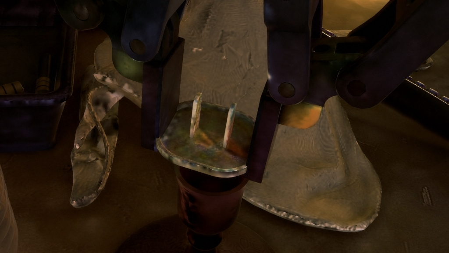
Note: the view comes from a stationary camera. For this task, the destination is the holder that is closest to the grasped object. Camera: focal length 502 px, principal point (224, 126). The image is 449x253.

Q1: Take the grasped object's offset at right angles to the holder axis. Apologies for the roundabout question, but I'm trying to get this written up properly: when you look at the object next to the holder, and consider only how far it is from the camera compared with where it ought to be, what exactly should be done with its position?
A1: Move it closer to the camera

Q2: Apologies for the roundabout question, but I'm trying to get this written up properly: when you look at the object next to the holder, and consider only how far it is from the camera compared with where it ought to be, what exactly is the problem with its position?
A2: It's too far from the camera

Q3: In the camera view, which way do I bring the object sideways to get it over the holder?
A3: To the right
